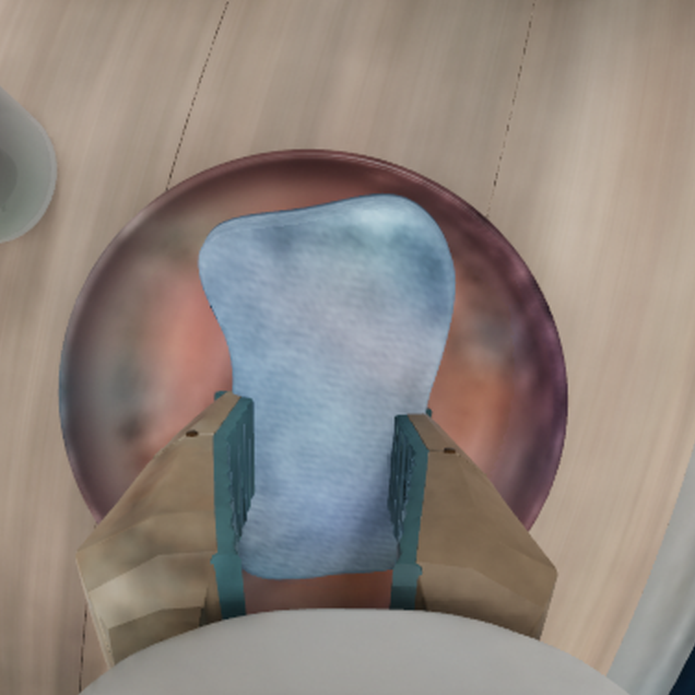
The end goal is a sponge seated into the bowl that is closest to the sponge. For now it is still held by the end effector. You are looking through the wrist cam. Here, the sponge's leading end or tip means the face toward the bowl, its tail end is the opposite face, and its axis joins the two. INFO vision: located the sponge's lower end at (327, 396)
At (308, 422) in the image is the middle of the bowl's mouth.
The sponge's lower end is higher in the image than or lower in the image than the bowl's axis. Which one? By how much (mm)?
17.6 mm higher

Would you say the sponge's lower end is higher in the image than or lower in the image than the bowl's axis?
higher

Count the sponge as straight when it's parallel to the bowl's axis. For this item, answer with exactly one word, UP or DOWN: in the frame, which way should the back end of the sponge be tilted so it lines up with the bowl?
UP

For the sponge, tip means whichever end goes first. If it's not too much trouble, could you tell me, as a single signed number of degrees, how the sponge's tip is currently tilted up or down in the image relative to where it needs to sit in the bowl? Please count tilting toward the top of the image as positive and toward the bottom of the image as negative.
+12°

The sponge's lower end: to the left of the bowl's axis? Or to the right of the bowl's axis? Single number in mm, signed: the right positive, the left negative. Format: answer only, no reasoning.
7.9

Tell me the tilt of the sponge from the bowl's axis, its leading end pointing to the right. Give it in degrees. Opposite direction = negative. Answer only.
1

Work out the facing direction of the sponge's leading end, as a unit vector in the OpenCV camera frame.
[-0.07, -0.14, 0.99]

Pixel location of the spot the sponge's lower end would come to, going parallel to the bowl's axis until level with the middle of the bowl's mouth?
(329, 377)

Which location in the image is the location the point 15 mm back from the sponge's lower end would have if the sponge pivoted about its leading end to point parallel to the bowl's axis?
(327, 407)
